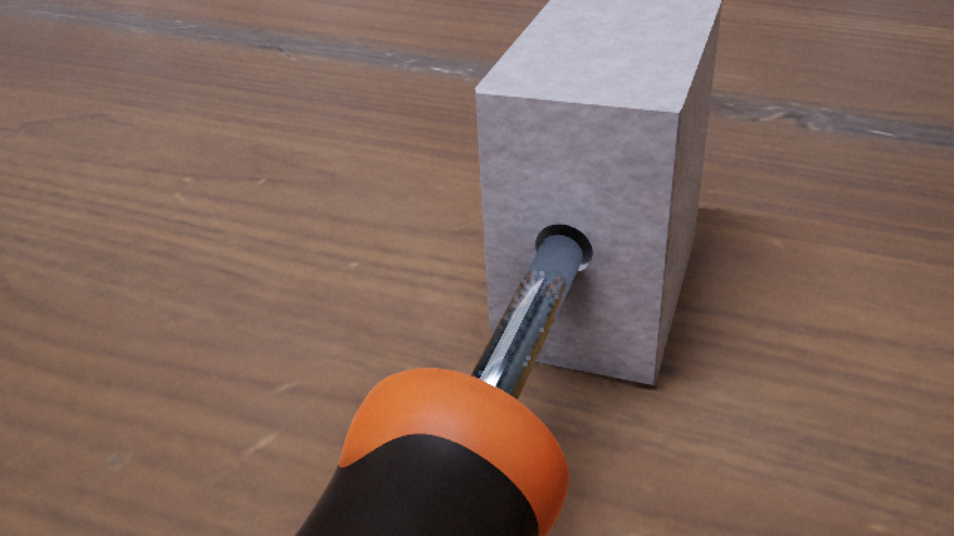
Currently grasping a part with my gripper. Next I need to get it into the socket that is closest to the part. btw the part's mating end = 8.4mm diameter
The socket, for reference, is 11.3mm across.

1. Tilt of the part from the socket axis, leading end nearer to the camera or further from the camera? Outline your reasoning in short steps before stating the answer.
If it were straight, the part would be seen about 37° from end-on
It's seen about 40° from end-on
Its rear end leans 40 - 37 = 3° further from the camera, so its leading end points nearer to the camera
Answer: Nearer
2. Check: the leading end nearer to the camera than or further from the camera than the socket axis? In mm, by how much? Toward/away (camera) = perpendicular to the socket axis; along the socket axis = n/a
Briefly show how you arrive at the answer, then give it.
Leading end at (561, 252), socket at (563, 249)
Gap along the axis ≈ 1.6 mm
Pushed straight in, it lands at (564, 247)
Its miss has a component of 1.7 px nearer to the camera
Scale that way ≈ 4.15 px/mm
Offset = 1.7 / 4.15 = 0.4 mm
Answer: 0.4 mm nearer
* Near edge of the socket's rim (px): (574, 227)
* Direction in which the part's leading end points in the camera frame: [0.36, -0.59, 0.72]
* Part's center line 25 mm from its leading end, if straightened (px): (522, 334)
